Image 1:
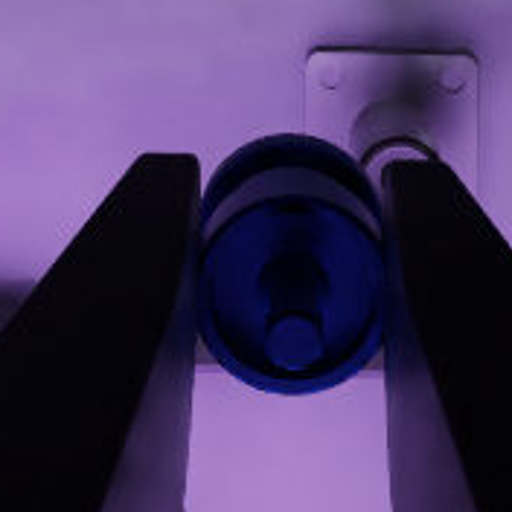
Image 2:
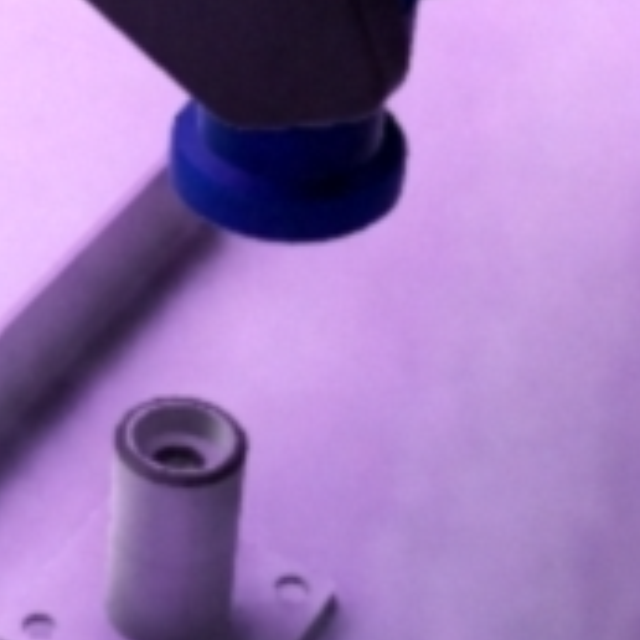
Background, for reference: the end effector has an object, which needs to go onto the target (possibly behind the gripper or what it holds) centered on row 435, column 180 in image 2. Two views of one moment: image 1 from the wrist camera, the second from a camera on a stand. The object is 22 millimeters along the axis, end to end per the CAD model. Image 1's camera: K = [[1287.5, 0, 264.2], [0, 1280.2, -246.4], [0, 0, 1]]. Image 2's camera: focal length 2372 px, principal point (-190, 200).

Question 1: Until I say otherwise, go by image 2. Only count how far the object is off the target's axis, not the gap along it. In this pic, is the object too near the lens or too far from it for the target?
Too far
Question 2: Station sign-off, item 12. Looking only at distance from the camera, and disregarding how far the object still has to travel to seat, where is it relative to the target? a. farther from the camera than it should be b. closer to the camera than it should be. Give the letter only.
a
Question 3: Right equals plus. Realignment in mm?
-4.9 mm
